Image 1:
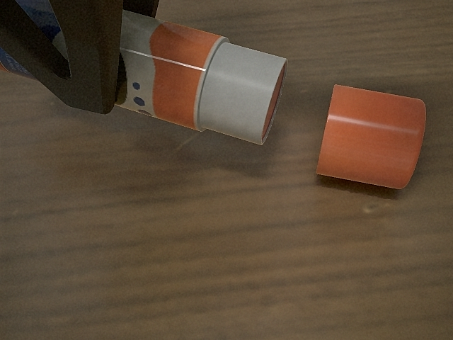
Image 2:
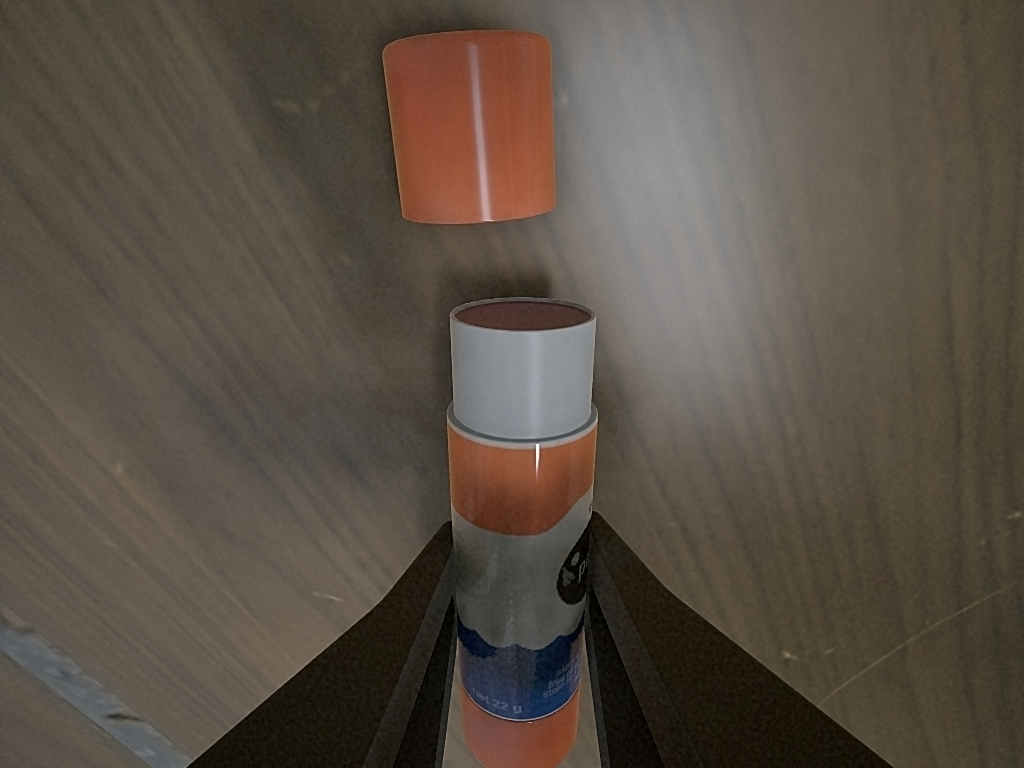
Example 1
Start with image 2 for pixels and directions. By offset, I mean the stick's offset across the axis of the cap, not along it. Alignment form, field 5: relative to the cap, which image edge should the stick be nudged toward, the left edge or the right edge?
Left edge

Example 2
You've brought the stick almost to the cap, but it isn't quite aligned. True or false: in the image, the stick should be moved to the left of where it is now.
True

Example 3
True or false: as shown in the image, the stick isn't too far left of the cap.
True

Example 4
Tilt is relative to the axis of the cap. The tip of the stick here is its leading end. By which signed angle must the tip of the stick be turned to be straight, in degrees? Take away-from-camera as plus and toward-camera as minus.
-5.5°

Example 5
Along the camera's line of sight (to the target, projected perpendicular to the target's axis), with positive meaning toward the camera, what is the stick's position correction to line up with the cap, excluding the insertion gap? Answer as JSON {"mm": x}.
{"mm": -14.6}

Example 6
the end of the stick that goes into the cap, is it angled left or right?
right

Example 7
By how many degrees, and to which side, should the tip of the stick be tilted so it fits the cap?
3.3° to the left

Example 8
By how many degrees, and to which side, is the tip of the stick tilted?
3.3° to the right
